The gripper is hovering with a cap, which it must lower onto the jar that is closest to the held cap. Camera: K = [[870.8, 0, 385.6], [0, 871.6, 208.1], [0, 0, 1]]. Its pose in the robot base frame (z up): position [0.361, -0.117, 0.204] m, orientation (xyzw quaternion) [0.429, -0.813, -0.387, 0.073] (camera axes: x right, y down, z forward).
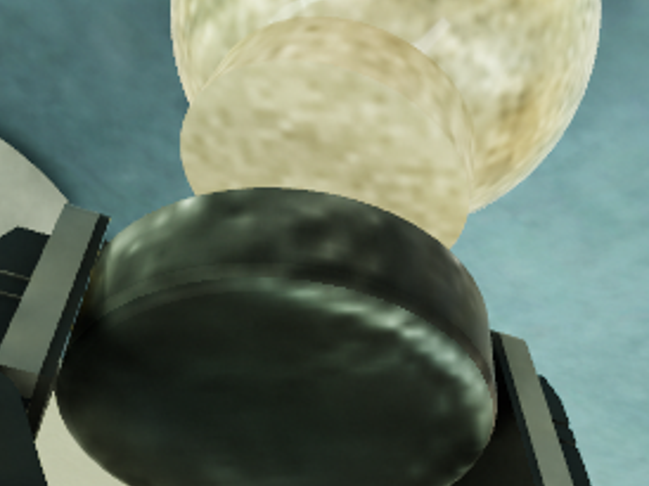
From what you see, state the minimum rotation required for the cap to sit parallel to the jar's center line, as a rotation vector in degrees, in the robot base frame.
[-11, 6, 0]

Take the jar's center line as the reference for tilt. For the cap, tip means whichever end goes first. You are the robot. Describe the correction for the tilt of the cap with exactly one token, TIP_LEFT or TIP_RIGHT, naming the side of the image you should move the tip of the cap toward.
TIP_RIGHT

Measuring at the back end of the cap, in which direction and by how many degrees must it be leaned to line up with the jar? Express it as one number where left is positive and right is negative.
+11°

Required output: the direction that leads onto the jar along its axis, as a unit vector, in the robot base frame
[0.00, 0.00, -1.00]

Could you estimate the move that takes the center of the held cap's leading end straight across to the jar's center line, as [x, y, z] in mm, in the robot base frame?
[5.0, -0.8, 0.0]

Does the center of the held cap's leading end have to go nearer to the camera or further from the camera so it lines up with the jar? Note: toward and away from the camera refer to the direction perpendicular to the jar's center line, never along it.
nearer

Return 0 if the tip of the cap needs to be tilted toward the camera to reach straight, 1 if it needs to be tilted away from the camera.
0

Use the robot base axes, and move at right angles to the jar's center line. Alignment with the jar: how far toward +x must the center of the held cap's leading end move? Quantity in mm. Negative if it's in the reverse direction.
5.0
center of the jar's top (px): (321, 184)
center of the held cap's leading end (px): (287, 336)
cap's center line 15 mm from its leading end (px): (278, 416)
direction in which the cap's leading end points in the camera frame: [0.00, -0.68, 0.73]
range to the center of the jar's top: 15.9 cm
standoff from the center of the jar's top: 31.2 mm
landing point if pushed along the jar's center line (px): (336, 203)
